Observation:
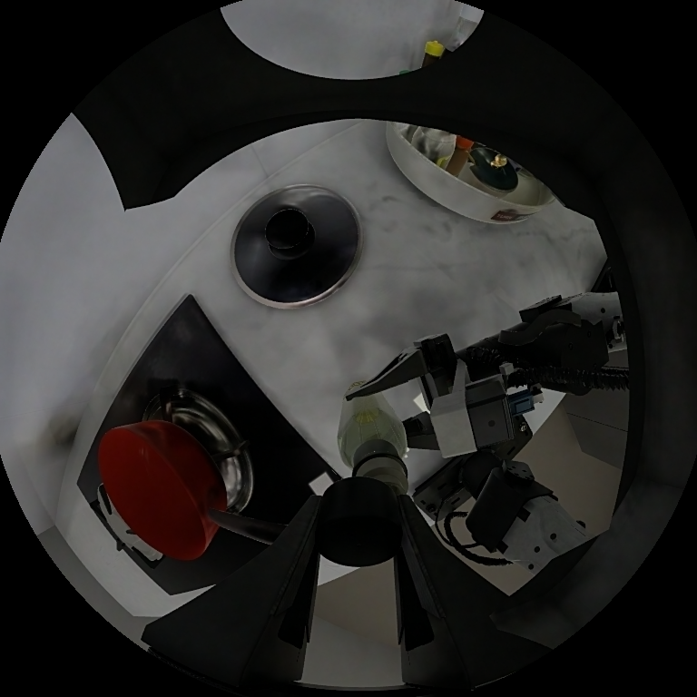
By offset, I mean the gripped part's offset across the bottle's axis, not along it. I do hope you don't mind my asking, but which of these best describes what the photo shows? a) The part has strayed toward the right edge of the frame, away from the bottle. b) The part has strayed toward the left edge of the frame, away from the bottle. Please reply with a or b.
b
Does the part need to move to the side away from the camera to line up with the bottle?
Yes
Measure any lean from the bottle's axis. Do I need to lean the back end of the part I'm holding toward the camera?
Yes.
